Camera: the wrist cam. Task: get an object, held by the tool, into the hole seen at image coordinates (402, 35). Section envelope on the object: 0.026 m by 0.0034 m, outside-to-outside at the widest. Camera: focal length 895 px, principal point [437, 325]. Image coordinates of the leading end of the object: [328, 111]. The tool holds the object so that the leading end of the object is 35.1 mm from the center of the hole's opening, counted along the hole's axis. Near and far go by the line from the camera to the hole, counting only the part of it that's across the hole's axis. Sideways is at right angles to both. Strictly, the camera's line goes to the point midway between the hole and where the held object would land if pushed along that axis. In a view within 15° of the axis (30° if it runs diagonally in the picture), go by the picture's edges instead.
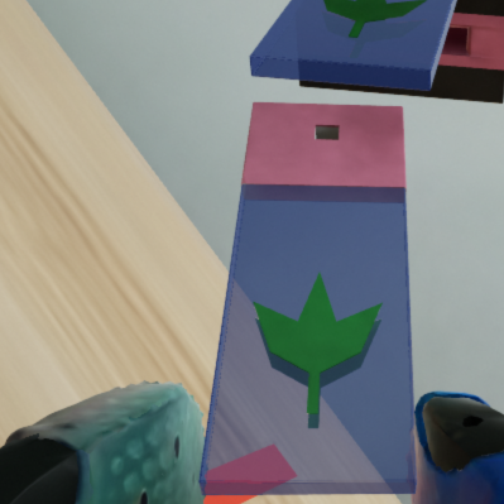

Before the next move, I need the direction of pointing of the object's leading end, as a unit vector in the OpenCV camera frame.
[-0.05, -0.75, 0.66]

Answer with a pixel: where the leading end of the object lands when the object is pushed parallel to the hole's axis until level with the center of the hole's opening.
[366, 39]

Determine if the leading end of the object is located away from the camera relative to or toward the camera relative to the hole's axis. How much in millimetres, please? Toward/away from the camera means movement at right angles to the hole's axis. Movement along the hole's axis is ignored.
away, 4.5 mm

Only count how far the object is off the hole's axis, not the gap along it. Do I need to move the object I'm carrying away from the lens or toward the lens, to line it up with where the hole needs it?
I need to move it toward the lens.

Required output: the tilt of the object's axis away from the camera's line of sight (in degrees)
36°

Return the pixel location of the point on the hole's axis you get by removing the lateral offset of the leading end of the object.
[370, 107]

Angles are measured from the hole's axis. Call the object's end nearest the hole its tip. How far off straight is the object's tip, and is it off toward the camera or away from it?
5°, toward the camera

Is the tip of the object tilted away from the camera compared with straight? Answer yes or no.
no

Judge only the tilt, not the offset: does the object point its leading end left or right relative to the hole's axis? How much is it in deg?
left, 14°

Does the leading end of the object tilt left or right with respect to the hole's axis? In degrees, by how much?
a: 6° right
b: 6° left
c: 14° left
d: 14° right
c

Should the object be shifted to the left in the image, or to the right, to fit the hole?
It should be shifted to the right.

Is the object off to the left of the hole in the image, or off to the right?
It's off to the left.

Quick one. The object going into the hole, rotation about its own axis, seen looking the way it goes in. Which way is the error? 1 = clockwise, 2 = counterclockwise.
1

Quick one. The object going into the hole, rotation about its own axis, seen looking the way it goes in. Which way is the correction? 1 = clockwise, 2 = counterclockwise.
2

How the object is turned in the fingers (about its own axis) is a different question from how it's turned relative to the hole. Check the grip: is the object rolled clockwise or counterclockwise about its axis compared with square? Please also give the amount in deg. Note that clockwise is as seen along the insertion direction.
clockwise, 1°

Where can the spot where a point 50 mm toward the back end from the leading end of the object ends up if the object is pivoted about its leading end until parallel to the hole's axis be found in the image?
[244, 271]
